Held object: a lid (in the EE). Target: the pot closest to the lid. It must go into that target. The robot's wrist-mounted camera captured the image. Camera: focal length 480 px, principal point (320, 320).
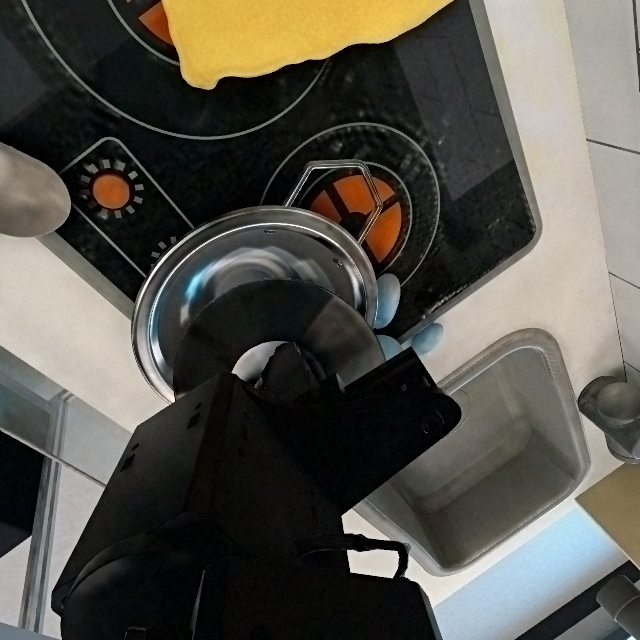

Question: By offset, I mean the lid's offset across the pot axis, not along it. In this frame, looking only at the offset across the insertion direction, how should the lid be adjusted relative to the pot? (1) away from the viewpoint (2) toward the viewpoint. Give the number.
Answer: 2

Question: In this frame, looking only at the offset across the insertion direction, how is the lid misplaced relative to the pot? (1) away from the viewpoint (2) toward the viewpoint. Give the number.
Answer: 1

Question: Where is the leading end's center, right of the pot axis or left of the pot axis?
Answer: left

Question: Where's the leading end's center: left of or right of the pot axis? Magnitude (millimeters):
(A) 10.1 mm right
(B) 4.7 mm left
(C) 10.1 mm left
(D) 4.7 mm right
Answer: B

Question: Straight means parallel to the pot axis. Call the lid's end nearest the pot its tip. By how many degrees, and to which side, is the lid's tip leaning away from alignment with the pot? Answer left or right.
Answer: 14 degrees, right

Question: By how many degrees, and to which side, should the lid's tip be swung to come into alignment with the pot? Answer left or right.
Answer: 14 degrees, left

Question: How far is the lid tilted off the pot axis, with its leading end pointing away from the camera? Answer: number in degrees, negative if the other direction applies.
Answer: 31

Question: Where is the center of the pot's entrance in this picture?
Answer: (266, 328)

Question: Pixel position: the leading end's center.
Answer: (280, 386)

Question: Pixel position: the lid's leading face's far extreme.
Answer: (310, 485)

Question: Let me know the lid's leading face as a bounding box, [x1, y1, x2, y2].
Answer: [173, 277, 389, 488]

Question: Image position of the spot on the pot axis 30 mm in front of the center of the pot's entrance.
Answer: (287, 371)

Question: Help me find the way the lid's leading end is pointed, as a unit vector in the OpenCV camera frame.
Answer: [0.06, -0.14, 0.99]

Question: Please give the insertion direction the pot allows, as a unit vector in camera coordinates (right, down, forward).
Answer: [-0.34, -0.50, 0.79]

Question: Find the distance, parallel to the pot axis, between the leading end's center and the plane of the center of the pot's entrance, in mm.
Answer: 24.4 mm

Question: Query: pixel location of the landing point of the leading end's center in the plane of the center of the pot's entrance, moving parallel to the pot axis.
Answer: (264, 351)
